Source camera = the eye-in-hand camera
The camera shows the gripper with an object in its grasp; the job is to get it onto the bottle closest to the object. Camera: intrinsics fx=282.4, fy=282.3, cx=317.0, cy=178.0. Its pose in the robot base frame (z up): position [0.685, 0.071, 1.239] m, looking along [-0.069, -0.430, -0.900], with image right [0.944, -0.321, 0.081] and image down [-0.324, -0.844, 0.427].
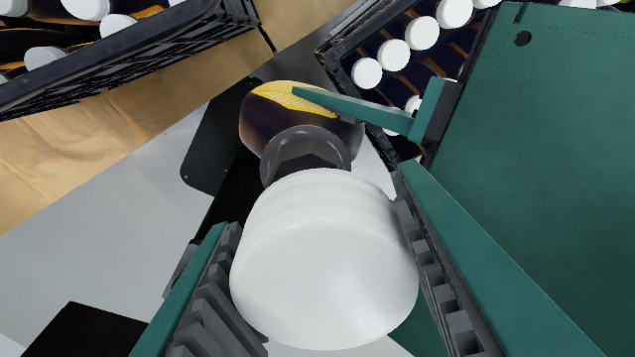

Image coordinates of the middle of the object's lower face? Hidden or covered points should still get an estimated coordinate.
[323, 233]

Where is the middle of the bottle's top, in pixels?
[307, 190]

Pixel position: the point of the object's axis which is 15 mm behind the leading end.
[323, 281]

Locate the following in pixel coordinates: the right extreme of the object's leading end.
[398, 228]

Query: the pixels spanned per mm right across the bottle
2.7

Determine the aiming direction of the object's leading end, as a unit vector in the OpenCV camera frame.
[0.02, -0.48, 0.88]

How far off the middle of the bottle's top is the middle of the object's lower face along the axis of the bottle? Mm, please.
34.8 mm

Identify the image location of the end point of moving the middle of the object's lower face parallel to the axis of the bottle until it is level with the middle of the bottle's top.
[313, 175]

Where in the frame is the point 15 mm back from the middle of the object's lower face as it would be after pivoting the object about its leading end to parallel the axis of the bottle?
[330, 278]

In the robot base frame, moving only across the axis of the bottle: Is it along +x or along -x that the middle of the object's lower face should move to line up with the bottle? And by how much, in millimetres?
-x, 4.2 mm

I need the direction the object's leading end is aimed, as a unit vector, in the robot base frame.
[0.11, 0.02, -0.99]

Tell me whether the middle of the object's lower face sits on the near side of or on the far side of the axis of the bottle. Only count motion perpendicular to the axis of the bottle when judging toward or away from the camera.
near side

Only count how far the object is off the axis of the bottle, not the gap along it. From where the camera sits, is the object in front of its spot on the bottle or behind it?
in front

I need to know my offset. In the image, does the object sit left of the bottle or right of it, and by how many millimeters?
Right of it, 3.1 mm

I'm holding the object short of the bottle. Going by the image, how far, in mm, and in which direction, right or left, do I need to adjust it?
3.1 mm, left

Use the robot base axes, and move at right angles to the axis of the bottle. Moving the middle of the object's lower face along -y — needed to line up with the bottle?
yes

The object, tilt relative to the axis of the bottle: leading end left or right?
right

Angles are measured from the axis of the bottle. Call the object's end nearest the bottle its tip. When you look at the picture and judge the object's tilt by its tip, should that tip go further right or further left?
The tip should go further left.

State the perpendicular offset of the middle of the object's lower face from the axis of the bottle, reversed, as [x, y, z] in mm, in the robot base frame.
[-4.2, -4.9, 0.0]
